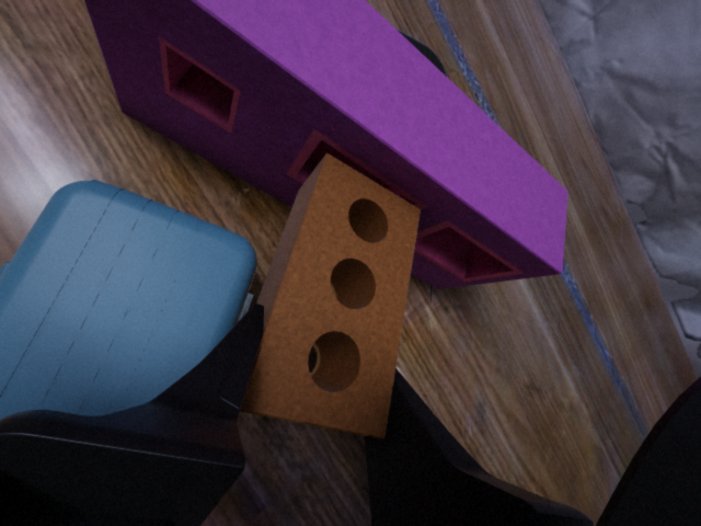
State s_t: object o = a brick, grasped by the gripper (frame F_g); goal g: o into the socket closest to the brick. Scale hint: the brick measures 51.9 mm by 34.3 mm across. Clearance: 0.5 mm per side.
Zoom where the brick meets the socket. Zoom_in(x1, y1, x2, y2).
zoom_in(200, 120, 600, 520)
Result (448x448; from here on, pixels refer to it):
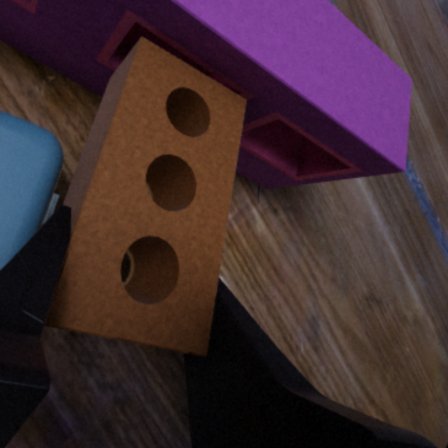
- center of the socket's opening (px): (171, 77)
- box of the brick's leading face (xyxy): [110, 35, 247, 126]
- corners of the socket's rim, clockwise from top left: (135, 21), (241, 93), (196, 116), (106, 62)
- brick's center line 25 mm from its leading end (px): (163, 137)
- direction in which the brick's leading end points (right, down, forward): [0.22, -0.89, 0.40]
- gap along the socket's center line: 5 mm
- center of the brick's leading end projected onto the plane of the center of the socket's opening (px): (180, 79)
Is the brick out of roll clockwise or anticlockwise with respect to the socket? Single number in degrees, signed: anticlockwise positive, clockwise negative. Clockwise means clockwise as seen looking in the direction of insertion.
0.0
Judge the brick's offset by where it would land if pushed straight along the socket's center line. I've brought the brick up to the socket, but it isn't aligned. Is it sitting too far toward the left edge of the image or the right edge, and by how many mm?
The right edge, 4 mm
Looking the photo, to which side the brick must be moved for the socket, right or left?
Left
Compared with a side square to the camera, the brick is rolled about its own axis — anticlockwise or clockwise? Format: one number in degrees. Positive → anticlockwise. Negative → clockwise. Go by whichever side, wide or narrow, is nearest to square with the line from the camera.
-22.8
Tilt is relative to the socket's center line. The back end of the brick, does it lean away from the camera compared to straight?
No
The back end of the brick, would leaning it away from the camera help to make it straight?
Yes
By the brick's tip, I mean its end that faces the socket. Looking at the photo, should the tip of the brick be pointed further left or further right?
It should be pointed further right.
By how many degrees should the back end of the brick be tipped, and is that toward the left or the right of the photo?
4.6°, toward the left.
